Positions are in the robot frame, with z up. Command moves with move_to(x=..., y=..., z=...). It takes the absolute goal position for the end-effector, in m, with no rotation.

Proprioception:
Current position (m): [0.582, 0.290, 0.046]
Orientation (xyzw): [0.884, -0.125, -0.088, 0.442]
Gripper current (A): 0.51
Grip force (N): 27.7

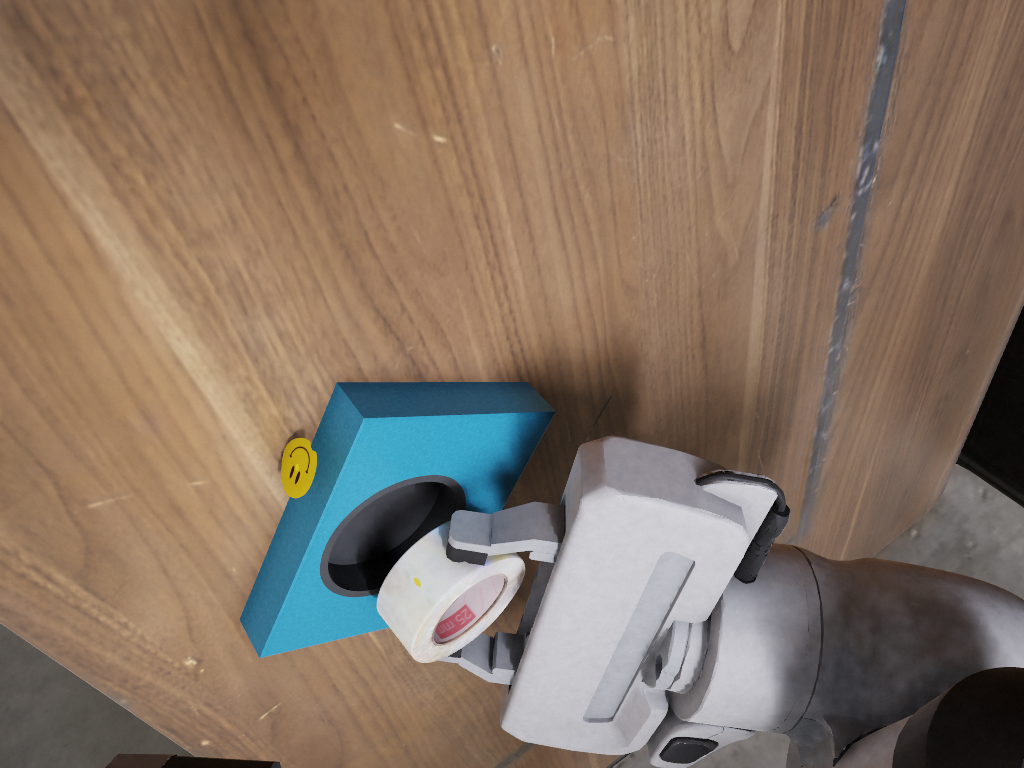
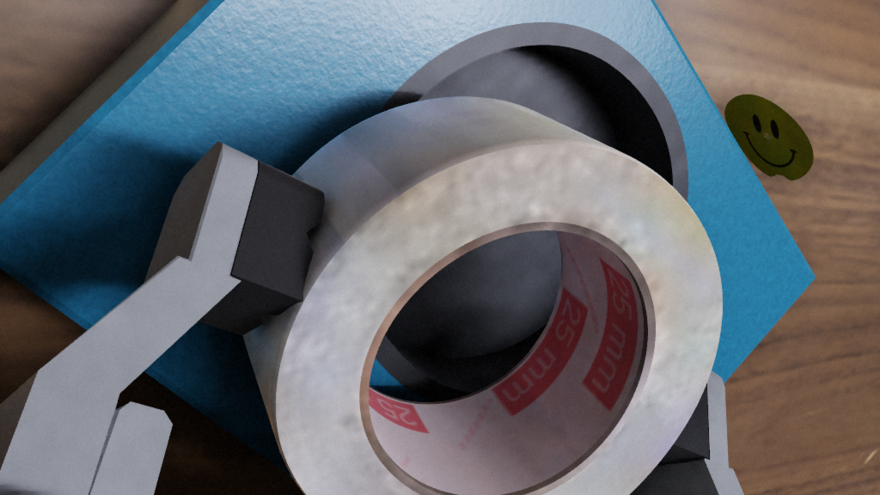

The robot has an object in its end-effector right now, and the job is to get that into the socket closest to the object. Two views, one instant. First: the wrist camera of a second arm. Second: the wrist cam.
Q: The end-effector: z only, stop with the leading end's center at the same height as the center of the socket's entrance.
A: move_to(x=0.582, y=0.290, z=0.035)
